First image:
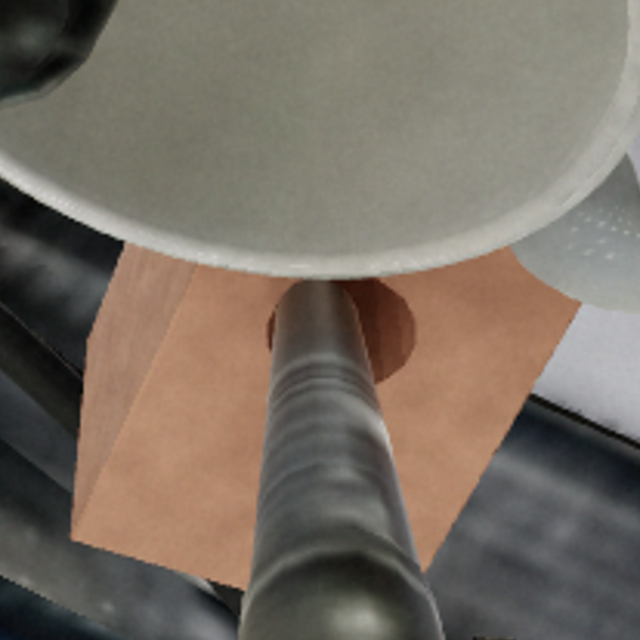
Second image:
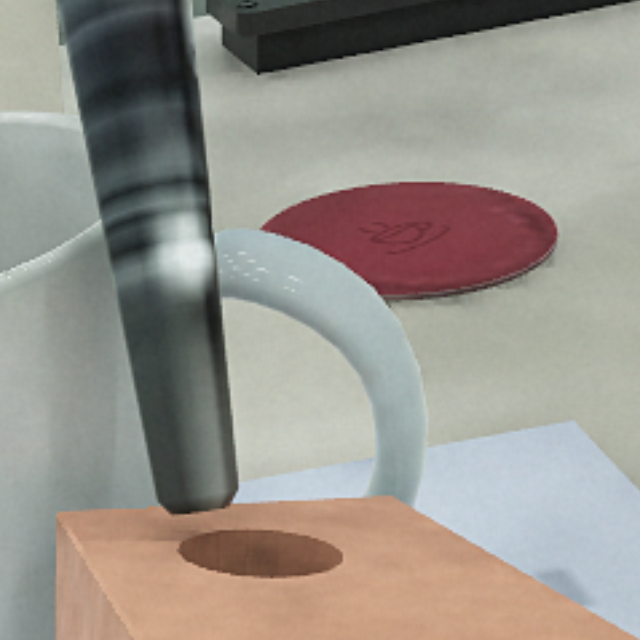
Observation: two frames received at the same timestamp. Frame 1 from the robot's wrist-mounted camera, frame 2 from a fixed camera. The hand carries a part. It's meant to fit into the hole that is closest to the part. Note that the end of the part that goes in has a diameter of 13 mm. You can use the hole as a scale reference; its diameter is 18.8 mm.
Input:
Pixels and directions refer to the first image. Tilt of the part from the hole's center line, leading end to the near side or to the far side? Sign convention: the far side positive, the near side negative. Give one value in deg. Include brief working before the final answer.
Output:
Leading end at [315, 309]
50 mm back along its center line: [329, 496]
If it were straight, that would be at [332, 613]
The difference has a component of 102.2 px to the near side
At about 7.16 px/mm, that's 102.2 / 7.16 = 14.3 mm
Its rear end leans asin(14.3 / 50) = 17° that way, so its leading end points to the far side
Final answer: 17

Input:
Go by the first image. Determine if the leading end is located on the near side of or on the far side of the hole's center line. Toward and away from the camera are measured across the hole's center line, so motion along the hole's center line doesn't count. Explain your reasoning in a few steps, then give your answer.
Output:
The first image: leading end at [315, 309], hole at [341, 333]
The second image: leading end at [200, 511], hole at [259, 552]
Let g be the gap along the axis, d the offset away from the first image's camera, and s the offset to the right in the first image
s ≈ -3.0 mm
In the first image it looks -3.1 mm out along the axis: 0.63 g + 0.77 d + 0.01 s = -3.1
In the second image it looks 4.6 mm out along the axis: 0.95 g - 0.21 d + 0.21 s = 4.6
Solving: g = 3.9 mm, d = -7.2 mm
Final answer: near side
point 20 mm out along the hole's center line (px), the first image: [349, 441]
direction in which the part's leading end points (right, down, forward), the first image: [0.07, -0.21, 0.97]
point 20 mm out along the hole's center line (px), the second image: [268, 384]
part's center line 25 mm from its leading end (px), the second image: [169, 306]
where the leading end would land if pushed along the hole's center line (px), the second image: [199, 541]
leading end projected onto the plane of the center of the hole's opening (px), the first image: [314, 289]

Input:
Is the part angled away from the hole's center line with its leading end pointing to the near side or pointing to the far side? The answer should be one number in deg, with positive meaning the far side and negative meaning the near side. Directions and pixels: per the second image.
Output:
-13

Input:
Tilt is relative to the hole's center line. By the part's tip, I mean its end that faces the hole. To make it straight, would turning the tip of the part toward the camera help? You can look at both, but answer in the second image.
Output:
No
